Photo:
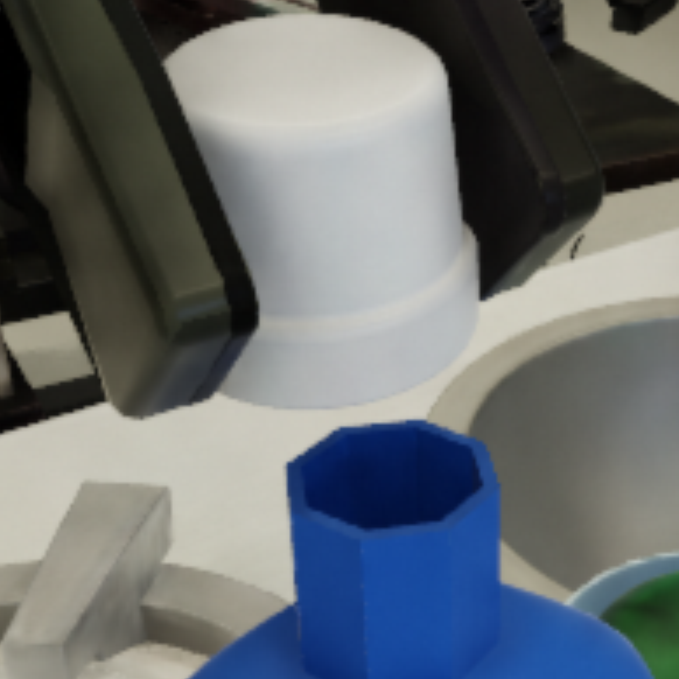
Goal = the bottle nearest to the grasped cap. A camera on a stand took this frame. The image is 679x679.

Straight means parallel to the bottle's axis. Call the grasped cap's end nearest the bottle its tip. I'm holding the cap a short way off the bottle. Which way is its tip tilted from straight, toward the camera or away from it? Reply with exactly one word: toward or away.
away

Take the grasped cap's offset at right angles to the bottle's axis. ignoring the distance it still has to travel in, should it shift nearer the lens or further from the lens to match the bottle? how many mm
further from the lens, 4.8 mm

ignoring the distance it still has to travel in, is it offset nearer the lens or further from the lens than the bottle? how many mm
nearer the lens, 4.8 mm

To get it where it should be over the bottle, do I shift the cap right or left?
right
